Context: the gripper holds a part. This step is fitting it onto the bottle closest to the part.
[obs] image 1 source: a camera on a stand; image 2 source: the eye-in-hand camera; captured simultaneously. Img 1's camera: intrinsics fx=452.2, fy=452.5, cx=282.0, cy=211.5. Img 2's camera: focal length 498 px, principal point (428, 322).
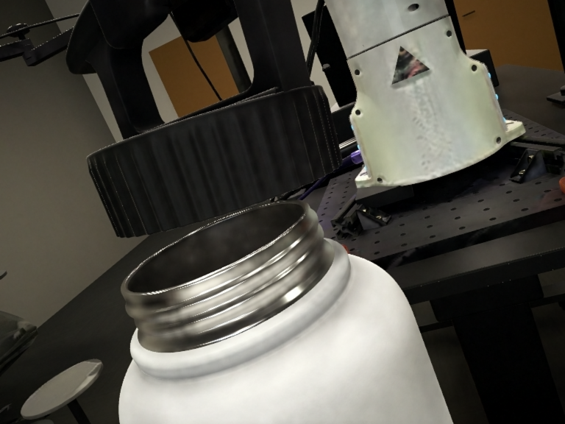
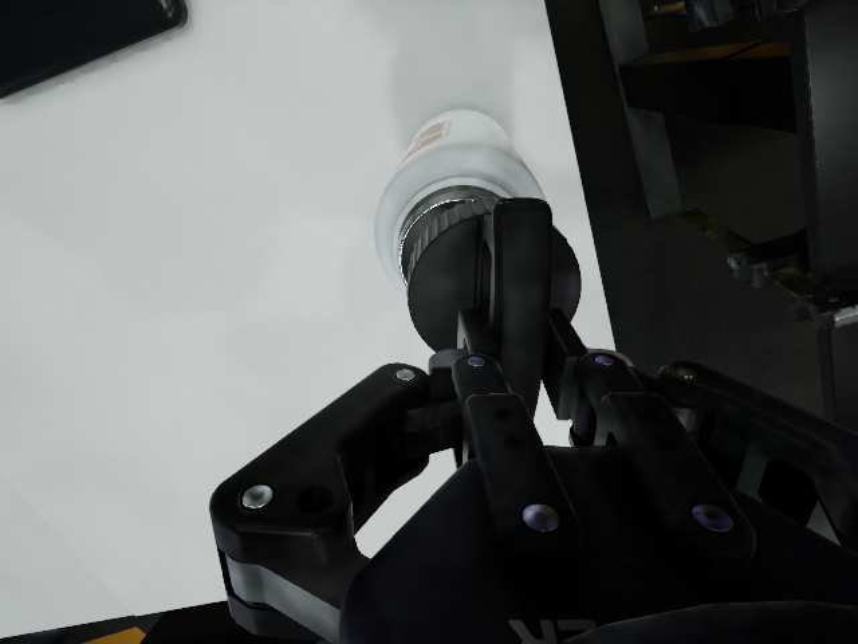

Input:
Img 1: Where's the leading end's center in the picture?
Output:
(231, 195)
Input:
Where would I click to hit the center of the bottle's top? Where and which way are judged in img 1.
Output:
(215, 240)
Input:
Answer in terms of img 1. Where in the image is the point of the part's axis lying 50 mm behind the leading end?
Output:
(174, 24)
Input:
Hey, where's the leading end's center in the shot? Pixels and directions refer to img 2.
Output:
(486, 274)
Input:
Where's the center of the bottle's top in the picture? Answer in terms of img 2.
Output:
(461, 261)
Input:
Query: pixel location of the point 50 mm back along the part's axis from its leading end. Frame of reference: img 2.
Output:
(507, 333)
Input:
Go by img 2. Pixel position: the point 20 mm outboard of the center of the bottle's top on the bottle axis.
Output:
(461, 278)
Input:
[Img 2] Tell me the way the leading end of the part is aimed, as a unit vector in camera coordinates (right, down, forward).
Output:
[-0.04, -0.49, 0.87]
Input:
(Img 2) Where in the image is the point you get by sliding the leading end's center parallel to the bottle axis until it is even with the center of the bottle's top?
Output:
(485, 266)
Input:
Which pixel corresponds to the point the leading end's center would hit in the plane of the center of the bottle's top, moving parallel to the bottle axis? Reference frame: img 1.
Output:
(243, 223)
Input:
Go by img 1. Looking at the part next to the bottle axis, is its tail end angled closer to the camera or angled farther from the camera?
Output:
farther
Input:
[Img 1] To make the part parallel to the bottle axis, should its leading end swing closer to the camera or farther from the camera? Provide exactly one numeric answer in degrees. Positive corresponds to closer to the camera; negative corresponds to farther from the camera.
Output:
-2
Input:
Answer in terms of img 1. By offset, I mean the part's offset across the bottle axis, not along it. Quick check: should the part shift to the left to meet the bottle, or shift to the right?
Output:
It should shift to the left.
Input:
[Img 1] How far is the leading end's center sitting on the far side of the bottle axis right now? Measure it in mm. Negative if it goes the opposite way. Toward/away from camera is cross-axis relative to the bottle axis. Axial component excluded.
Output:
5.3
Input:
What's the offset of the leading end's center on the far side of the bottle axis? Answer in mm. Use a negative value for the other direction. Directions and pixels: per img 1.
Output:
5.3
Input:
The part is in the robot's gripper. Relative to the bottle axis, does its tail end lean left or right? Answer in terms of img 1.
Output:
right
